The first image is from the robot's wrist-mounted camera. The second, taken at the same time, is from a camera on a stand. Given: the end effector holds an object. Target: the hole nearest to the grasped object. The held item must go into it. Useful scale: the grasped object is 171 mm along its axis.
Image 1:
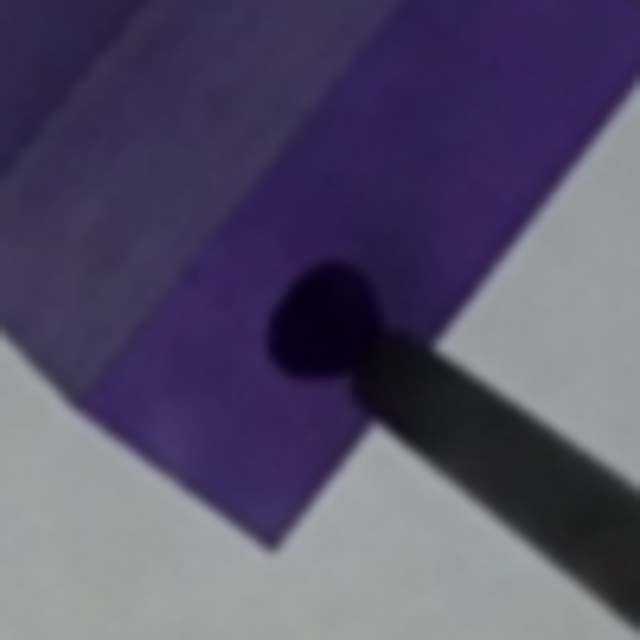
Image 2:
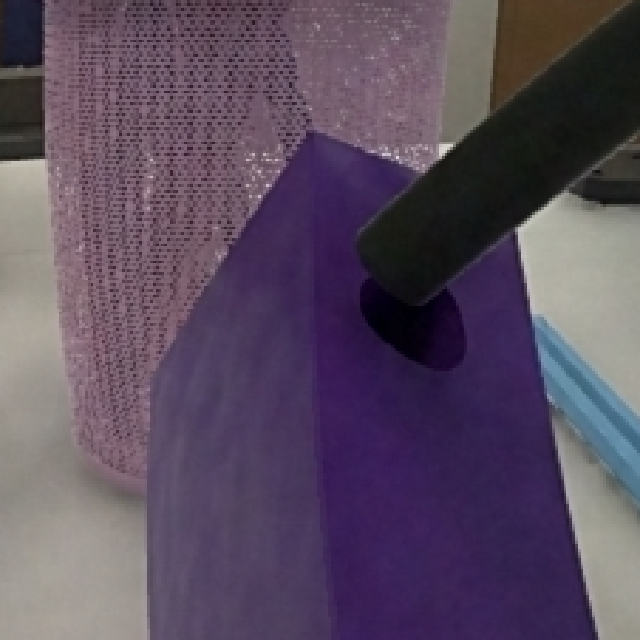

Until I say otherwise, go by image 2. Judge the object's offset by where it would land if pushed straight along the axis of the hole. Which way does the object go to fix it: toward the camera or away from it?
Away from the camera, 2.8 mm.
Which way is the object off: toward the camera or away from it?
Toward the camera, 2.8 mm.
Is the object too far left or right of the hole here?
left
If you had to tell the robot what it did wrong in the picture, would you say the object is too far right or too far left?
I'd say it's too far left.
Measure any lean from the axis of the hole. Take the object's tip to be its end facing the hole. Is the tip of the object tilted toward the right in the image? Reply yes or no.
no
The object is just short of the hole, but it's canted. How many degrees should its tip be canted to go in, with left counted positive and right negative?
-7°
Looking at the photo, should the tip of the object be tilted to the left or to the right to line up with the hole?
To the right.
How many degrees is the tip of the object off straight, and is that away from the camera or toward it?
5°, toward the camera
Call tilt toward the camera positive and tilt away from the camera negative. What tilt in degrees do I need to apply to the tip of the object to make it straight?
-5°
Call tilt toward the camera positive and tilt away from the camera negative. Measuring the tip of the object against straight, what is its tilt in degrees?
+5°
